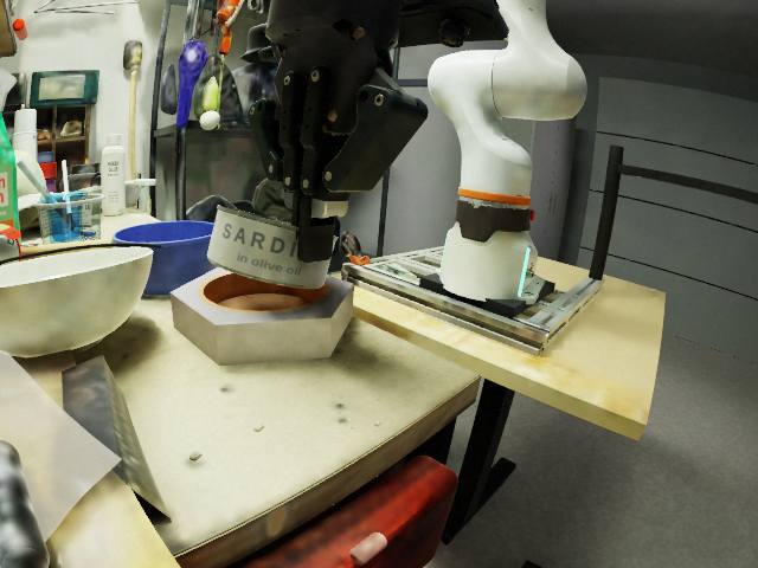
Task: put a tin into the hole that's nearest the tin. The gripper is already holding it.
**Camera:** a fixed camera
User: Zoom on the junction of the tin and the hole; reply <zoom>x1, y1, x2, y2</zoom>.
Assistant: <zoom>120, 150, 360, 390</zoom>
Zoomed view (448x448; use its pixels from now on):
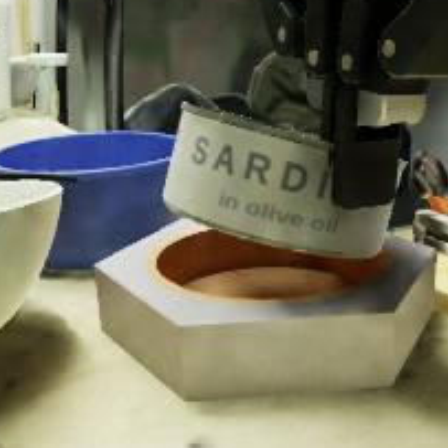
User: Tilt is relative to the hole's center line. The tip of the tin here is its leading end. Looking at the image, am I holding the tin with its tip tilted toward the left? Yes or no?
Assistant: Yes
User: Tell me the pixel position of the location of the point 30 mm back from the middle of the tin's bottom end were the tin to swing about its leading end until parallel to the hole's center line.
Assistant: (271,143)
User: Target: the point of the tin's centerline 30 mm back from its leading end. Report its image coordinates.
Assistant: (292,144)
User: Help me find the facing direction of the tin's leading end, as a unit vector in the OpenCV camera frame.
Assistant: [-0.28, 0.96, 0.10]
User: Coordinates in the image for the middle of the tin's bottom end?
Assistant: (271,226)
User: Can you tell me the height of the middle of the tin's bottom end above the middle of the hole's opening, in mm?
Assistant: 11 mm
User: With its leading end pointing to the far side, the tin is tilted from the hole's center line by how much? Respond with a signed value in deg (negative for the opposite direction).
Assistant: -8
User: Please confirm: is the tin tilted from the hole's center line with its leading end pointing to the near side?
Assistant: yes
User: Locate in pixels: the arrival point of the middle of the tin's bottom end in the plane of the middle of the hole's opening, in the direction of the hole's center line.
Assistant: (271,255)
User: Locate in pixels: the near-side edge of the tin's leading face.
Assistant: (275,247)
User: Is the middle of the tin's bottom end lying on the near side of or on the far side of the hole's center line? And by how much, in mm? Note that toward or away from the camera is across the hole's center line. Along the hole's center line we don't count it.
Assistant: Unclear from this view: somewhere between 9 mm to the near side and 2 mm to the far side. A closer look or another angle would help.
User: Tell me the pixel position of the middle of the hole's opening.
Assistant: (269,255)
